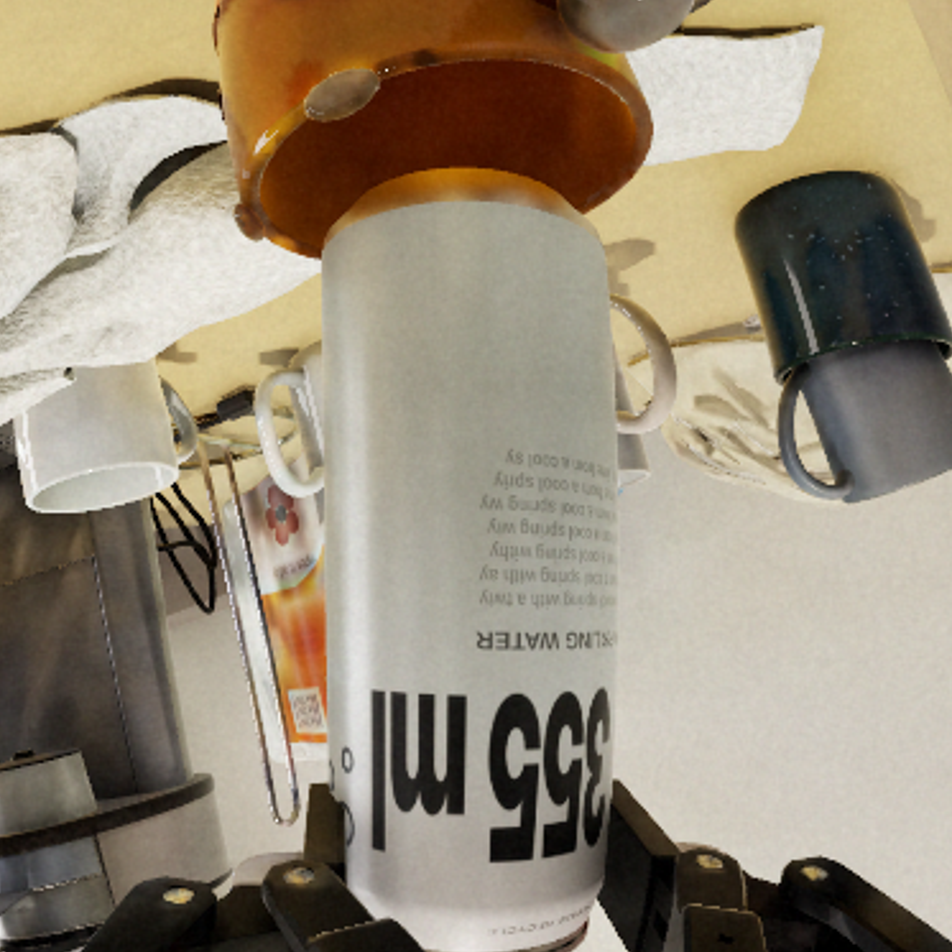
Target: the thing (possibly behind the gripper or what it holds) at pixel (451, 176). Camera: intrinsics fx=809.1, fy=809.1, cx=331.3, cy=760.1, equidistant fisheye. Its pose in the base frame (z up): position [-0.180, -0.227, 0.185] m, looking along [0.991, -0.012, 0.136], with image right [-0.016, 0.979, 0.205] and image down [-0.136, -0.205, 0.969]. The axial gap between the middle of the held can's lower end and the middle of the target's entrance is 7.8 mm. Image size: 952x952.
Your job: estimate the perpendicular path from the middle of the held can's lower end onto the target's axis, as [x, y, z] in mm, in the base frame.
[-4.8, -0.7, 0.0]
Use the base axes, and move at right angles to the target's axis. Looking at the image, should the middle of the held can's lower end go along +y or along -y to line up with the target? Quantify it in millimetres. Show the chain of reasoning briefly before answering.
Move right ≈ 0.7 mm, along [-0.30, 0.95, 0.00]
Move to the far side ≈ -4.8 mm, along [0.95, 0.30, 0.00]
y: 0.7 × 0.95 + -4.8 × 0.3 = -0.8 mm
Final answer: -y, 0.8 mm
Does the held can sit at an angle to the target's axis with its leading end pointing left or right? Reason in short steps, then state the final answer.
Leading end at [460, 217]
50 mm back along its center line: [470, 441]
If it were straight, that would be at [520, 435]
The difference has a component of 50.8 px left
At about 5.03 px/mm, that's 50.8 / 5.03 = 10.1 mm
Its back end leans asin(10.1 / 50) = 12° that way, so its leading end points right
Final answer: right
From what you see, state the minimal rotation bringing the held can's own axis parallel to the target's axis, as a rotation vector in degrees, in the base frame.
[-11, -4, 0]
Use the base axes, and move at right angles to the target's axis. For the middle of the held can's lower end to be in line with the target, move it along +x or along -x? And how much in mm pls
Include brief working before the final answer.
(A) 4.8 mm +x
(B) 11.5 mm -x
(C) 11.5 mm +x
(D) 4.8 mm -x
Move right ≈ 0.7 mm, along [-0.30, 0.95, 0.00]
Move to the far side ≈ -4.8 mm, along [0.95, 0.30, 0.00]
x: 0.7 × -0.3 + -4.8 × 0.95 = -4.8 mm
Final answer: D
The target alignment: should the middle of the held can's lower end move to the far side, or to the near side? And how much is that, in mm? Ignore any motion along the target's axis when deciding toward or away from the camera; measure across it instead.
near side, 4.8 mm
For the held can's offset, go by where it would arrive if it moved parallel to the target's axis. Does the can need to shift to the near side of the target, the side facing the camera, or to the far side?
near
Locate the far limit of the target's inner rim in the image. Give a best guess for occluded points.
[474, 250]
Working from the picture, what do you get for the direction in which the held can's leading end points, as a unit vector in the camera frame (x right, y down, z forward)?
[-0.01, -0.98, -0.20]
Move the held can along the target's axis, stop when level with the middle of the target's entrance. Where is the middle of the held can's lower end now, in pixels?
[451, 187]
